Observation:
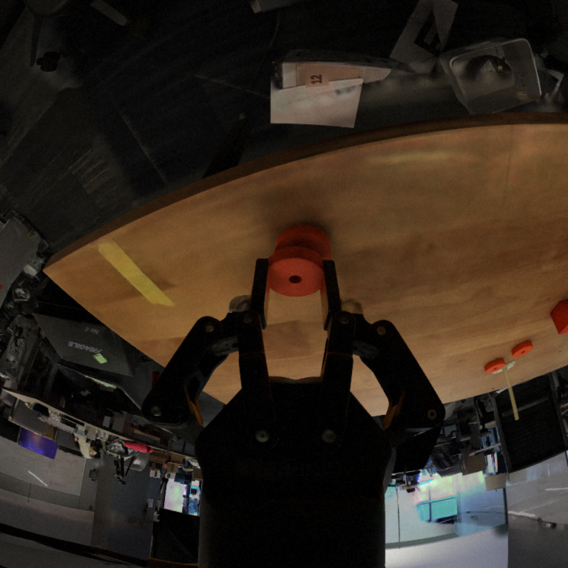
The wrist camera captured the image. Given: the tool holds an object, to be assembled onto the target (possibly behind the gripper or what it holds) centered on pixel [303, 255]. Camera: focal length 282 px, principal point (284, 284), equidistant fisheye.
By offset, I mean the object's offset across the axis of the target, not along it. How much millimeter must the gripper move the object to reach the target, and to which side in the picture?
4.7 mm to the right
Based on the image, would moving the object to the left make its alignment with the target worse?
Yes
